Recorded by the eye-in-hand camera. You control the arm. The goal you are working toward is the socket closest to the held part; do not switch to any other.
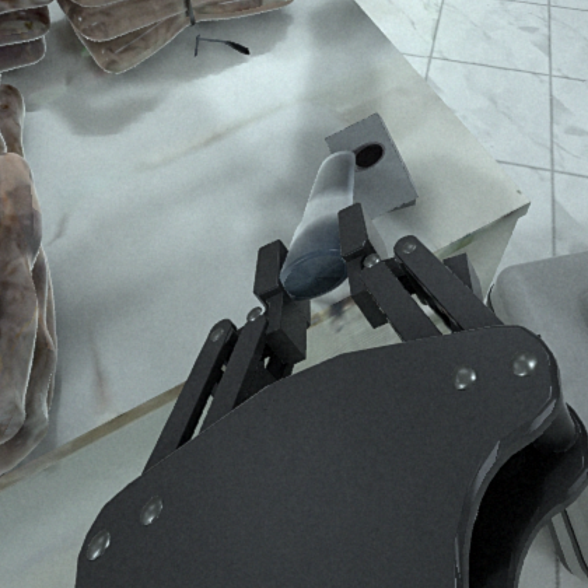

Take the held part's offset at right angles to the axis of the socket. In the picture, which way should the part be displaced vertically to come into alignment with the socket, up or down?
Up

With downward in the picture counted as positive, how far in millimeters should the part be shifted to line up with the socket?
-2.8 mm

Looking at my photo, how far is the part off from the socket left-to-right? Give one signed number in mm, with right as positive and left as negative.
-13.4 mm

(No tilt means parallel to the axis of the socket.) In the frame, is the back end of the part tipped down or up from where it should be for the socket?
down

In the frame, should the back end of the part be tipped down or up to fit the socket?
up

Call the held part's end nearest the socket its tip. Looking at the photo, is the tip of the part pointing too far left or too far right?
It's pointing too far left.

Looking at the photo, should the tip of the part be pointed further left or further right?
It should be pointed further right.
